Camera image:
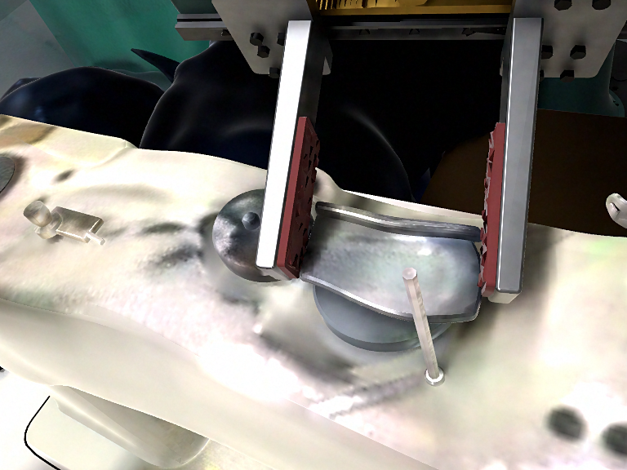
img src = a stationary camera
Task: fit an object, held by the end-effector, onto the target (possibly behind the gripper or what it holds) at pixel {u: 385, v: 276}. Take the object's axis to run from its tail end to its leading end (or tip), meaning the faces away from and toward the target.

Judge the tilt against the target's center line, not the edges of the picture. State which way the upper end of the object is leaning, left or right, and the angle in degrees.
Right, 9 degrees
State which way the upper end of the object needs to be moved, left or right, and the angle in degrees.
Left, 9 degrees
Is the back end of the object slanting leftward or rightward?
It slants rightward.
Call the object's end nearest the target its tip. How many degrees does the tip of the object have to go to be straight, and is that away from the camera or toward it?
5°, away from the camera
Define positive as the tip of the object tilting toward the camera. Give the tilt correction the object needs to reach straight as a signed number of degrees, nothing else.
-5
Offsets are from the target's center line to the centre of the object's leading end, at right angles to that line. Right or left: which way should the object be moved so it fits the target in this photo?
left
